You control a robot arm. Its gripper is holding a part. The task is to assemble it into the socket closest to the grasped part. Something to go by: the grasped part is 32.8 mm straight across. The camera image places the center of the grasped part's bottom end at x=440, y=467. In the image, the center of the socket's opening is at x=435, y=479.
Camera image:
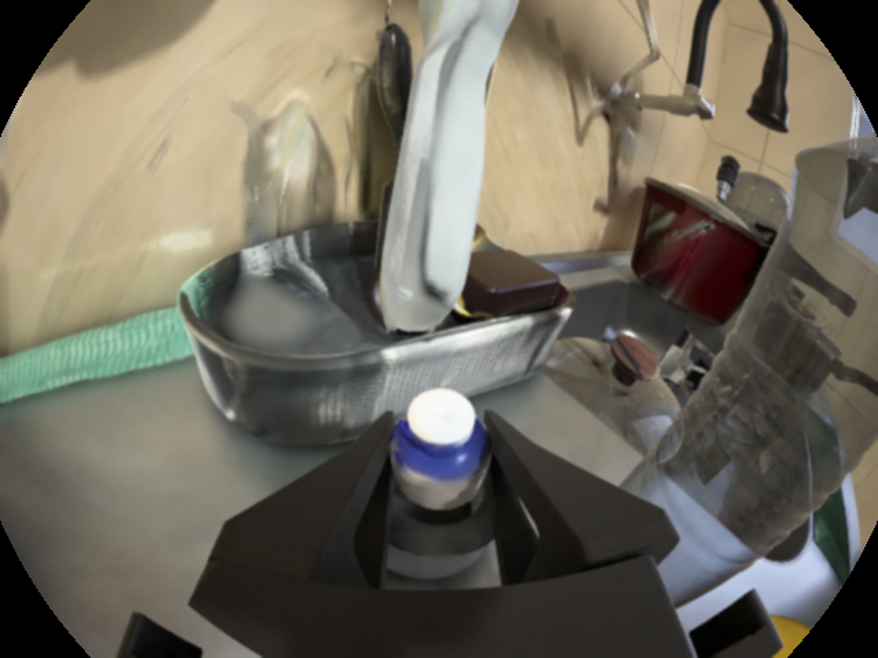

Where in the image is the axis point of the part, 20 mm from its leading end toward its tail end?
x=441, y=439
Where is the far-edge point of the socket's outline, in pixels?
x=447, y=443
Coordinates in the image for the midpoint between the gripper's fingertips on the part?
x=439, y=424
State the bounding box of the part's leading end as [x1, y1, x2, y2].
[394, 429, 485, 509]
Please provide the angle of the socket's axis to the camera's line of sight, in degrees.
32
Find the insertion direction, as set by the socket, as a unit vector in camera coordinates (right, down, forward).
[-0.17, 0.83, 0.53]
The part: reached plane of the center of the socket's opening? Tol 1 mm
no
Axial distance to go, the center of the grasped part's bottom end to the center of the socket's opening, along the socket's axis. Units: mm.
9 mm
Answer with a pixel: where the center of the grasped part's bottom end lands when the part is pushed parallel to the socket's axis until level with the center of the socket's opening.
x=435, y=480
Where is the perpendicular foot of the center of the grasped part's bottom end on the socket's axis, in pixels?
x=440, y=466
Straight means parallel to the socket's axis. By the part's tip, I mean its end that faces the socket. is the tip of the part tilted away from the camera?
yes
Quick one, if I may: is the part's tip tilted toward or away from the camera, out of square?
Away
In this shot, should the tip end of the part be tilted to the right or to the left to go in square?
It should be tilted to the left.
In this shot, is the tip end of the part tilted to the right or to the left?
It's tilted to the right.
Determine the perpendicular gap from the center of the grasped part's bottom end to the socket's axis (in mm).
0
